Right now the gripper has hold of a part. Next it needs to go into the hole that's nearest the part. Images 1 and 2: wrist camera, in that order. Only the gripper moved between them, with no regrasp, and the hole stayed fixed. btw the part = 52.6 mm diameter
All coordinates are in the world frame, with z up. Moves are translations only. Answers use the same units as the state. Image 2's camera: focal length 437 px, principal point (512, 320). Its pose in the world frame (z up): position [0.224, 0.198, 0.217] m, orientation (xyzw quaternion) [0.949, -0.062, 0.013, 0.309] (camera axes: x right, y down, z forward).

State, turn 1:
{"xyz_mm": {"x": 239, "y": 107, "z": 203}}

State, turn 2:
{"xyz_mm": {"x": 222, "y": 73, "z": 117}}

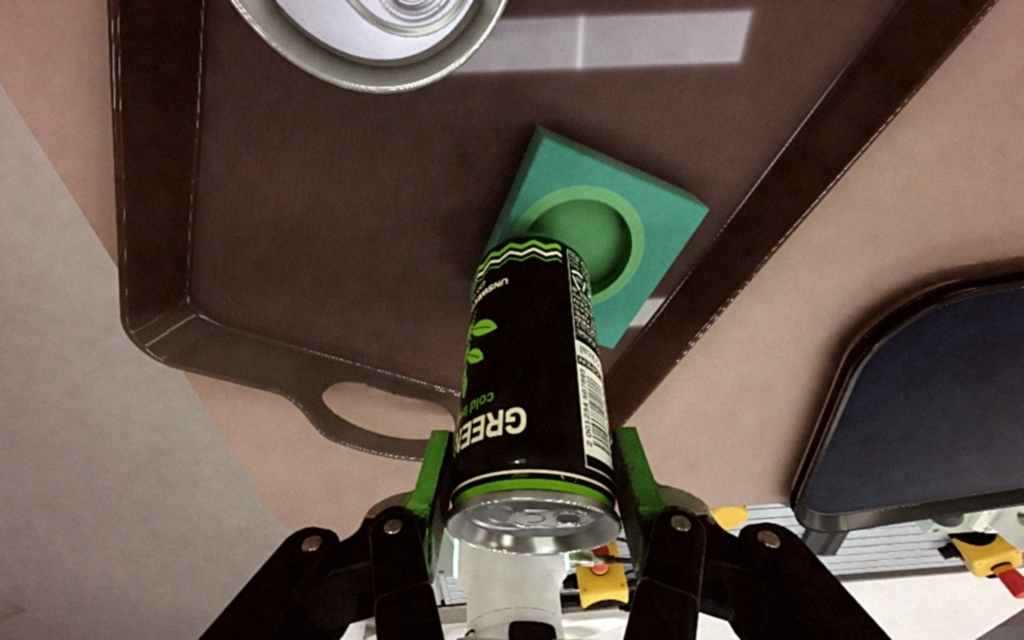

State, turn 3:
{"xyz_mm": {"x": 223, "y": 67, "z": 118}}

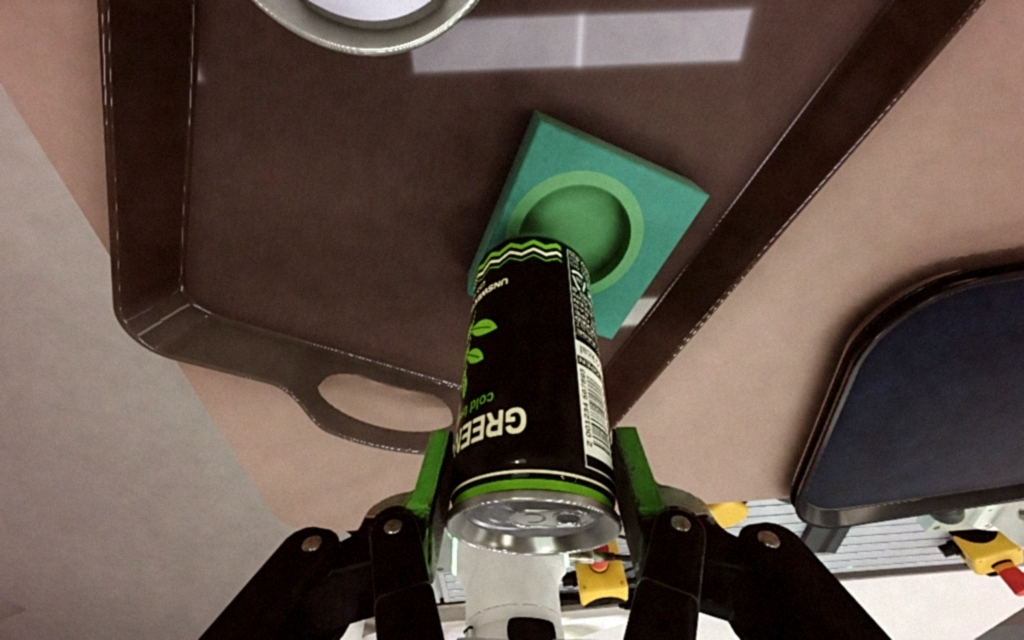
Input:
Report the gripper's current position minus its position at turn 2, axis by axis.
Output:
{"x": 1, "y": -6, "z": 1}
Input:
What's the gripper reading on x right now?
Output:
223 mm
